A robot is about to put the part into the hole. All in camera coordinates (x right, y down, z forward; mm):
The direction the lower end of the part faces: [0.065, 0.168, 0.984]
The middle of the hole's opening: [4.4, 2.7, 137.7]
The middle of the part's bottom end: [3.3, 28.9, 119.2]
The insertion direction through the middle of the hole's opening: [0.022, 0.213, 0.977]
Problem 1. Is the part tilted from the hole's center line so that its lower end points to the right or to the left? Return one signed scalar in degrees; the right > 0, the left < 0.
2

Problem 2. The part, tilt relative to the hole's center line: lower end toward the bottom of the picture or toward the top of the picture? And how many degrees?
up, 3 degrees

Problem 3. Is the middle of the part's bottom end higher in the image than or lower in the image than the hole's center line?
lower

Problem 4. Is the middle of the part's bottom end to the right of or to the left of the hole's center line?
left
